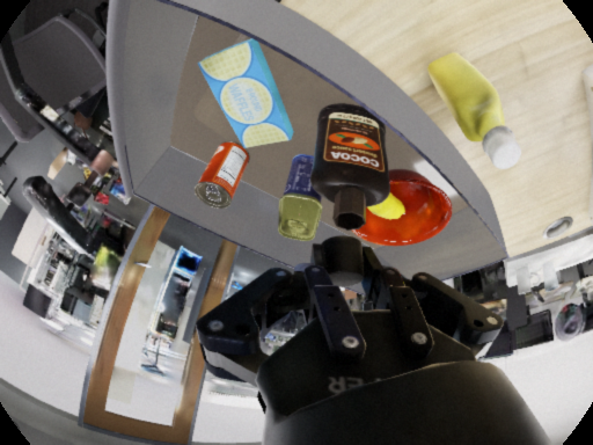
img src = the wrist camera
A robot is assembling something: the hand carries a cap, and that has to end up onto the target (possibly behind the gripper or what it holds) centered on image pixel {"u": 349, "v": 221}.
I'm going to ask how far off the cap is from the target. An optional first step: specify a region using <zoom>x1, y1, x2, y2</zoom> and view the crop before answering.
<zoom>270, 190, 390, 310</zoom>
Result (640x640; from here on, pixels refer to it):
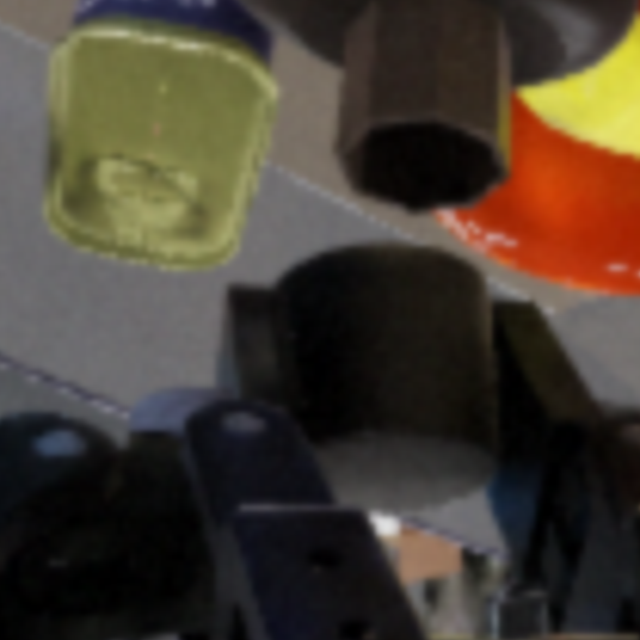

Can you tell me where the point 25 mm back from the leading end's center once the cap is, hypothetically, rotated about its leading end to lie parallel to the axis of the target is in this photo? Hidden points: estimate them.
[360, 470]

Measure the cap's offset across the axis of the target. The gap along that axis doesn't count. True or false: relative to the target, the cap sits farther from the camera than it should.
True

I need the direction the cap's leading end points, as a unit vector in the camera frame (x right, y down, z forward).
[0.06, -0.82, 0.57]

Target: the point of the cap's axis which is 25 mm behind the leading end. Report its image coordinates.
[383, 470]

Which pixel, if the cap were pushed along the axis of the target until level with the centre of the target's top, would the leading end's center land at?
[387, 181]

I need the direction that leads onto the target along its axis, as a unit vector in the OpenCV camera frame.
[0.17, -0.82, 0.54]

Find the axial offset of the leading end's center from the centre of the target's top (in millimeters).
19.3 mm

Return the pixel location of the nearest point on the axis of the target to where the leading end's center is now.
[414, 286]

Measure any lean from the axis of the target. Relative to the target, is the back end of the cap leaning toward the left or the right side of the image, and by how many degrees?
Toward the right side, 6.6 degrees

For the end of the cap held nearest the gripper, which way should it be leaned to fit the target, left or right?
left

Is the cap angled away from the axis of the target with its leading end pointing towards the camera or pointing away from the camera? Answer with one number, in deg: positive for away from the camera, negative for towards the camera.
0.4

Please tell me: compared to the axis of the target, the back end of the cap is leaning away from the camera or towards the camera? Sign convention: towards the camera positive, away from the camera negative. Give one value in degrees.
0.4

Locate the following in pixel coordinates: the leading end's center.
[377, 298]
